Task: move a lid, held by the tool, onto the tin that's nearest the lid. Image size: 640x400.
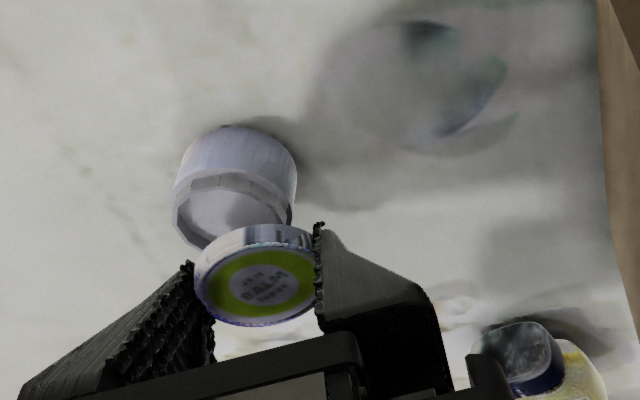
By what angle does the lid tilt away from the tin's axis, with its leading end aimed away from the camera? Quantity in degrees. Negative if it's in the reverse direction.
4
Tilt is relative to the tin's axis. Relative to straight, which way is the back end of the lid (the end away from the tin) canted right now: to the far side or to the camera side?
Camera side
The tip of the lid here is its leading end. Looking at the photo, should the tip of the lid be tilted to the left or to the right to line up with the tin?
To the right.
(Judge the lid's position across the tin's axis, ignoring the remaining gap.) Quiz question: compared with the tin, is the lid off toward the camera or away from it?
Away from it
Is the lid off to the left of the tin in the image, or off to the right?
It's off to the right.
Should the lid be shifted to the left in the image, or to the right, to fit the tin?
It should be shifted to the left.
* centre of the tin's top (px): (228, 226)
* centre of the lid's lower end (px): (262, 270)
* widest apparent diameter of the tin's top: 113 px
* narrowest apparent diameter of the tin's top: 71 px
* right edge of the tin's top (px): (284, 237)
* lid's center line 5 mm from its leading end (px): (263, 283)
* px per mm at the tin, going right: 3.3
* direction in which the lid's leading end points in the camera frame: [-0.13, -0.71, 0.69]
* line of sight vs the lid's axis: 52 degrees
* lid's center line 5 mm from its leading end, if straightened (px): (259, 283)
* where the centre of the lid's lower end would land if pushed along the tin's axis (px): (267, 239)
